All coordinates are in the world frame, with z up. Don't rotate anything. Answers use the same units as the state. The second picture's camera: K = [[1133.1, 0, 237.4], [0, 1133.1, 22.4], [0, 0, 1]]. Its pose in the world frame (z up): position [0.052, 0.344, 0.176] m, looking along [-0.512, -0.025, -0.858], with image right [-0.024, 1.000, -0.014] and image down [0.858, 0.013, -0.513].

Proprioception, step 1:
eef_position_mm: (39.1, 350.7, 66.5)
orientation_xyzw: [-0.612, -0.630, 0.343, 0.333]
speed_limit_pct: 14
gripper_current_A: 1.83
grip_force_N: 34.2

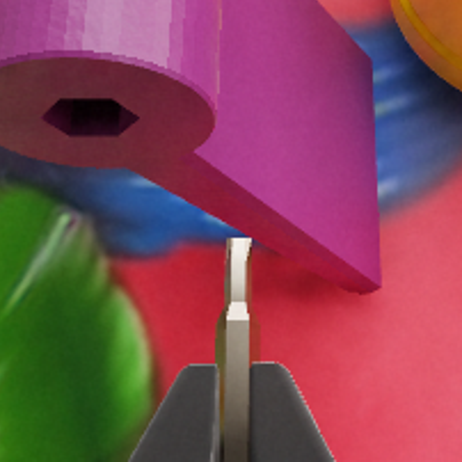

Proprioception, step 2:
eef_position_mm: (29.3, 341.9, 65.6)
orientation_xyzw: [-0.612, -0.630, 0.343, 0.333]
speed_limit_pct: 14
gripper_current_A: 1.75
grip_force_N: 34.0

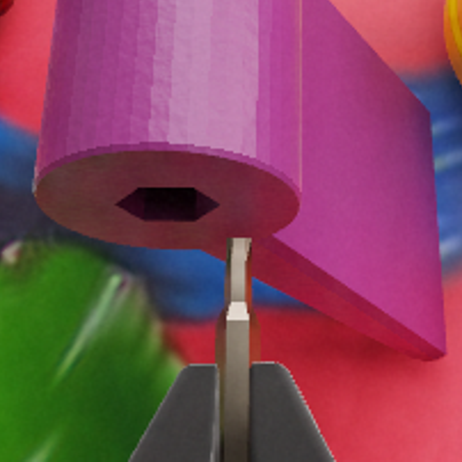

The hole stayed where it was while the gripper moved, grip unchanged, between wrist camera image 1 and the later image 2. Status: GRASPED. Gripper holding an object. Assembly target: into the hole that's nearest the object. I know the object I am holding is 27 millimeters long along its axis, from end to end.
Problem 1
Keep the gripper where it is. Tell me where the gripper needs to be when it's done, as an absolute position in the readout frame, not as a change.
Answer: (29.3, 341.9, 65.6)

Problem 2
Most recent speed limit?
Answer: 14%

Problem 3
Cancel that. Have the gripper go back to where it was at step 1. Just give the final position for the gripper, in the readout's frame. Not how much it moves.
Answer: (39.1, 350.7, 66.5)
